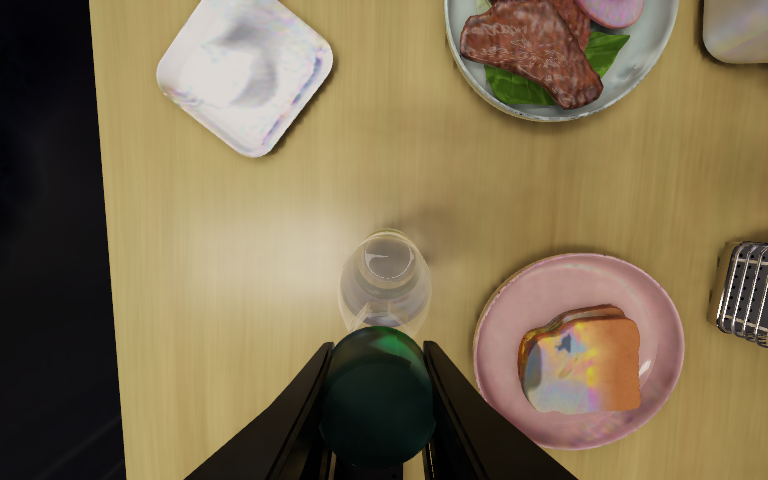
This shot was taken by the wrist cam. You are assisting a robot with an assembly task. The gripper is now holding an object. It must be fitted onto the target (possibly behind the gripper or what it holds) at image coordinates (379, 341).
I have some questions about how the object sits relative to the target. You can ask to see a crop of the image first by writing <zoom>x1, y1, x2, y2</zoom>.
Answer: <zoom>280, 280, 460, 460</zoom>
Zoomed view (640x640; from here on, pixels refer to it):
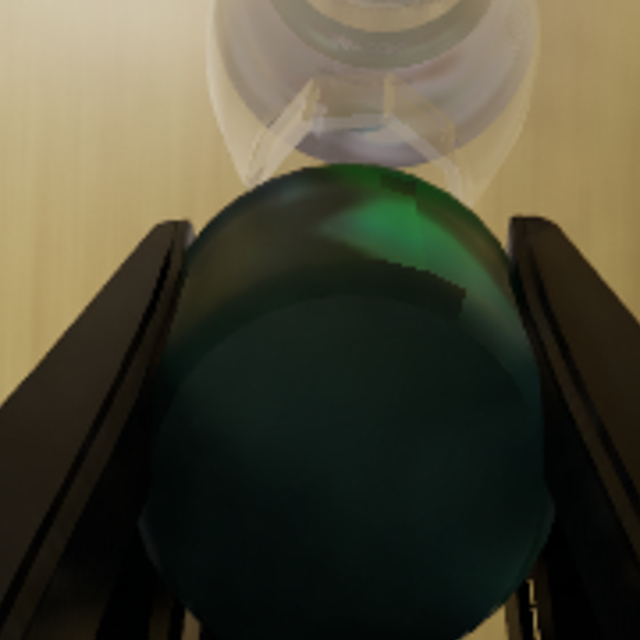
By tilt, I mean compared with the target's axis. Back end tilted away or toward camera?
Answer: toward
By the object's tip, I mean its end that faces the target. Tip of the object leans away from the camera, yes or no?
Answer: Yes
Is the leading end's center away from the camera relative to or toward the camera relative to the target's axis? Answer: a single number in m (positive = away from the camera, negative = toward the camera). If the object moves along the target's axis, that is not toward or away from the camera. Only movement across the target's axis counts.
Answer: 0.000
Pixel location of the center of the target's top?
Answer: (355, 219)
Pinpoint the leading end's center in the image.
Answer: (344, 345)
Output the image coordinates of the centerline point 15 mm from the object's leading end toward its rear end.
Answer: (347, 454)
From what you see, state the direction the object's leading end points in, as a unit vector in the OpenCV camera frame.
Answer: [-0.04, -0.07, 1.00]
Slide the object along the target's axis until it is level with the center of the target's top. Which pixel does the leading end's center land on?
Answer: (356, 218)
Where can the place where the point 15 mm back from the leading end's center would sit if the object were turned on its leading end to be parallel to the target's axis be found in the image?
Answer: (334, 461)
